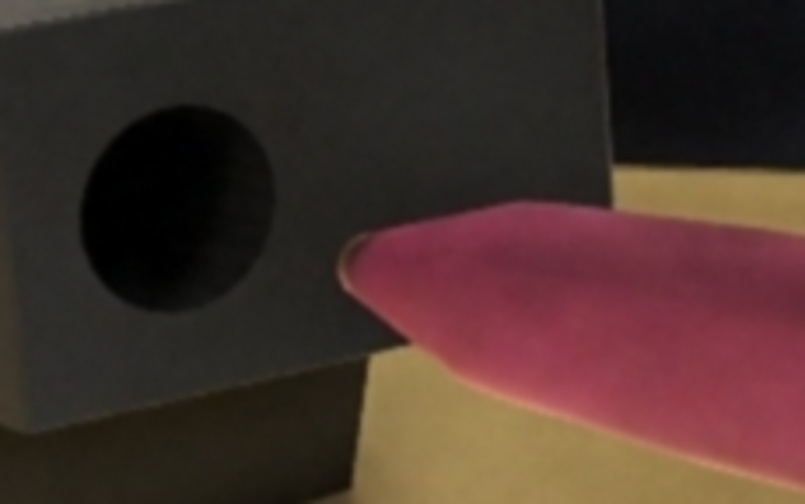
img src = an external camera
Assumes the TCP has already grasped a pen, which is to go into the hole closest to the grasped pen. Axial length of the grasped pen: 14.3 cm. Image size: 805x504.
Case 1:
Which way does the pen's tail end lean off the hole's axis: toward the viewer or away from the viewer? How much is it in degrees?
4° away

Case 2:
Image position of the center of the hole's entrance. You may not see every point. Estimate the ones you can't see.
[178, 209]

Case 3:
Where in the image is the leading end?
[357, 262]

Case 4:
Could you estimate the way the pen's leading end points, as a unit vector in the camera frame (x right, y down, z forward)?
[-0.43, -0.26, 0.87]

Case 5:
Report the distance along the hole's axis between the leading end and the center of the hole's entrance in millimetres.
20.2 mm

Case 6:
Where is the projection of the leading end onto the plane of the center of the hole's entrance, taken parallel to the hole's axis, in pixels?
[173, 219]

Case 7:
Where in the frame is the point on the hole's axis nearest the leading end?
[363, 252]
